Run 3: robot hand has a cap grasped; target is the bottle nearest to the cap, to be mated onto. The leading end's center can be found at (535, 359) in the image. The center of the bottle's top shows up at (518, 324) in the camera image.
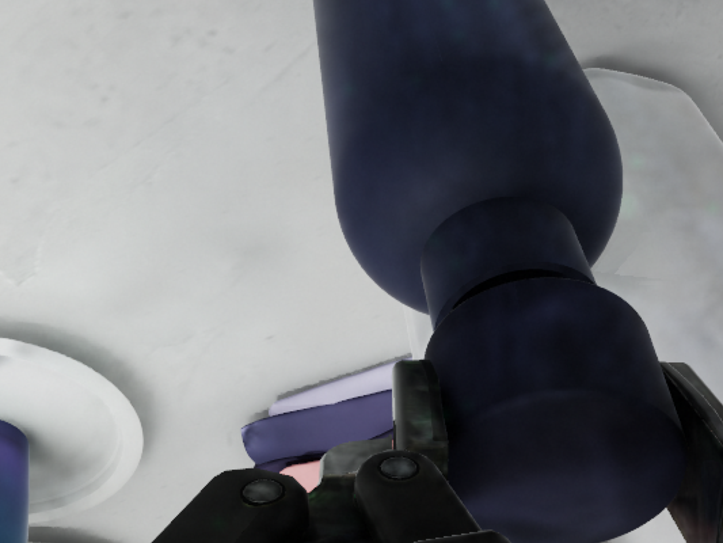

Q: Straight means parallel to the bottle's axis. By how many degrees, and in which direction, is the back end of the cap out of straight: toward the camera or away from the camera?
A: 4°, toward the camera

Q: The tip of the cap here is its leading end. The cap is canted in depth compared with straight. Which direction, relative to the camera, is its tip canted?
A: Away from the camera

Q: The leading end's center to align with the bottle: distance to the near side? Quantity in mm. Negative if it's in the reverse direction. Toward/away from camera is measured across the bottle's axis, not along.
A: -11.1

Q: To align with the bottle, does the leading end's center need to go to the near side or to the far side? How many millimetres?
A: 11.1 mm to the far side

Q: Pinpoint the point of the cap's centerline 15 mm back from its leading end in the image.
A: (547, 421)

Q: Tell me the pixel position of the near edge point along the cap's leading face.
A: (510, 278)

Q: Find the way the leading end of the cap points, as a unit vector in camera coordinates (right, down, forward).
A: [0.02, -0.62, 0.79]

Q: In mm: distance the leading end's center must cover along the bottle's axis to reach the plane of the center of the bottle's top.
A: 19.1 mm

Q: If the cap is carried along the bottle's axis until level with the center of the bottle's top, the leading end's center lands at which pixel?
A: (512, 289)
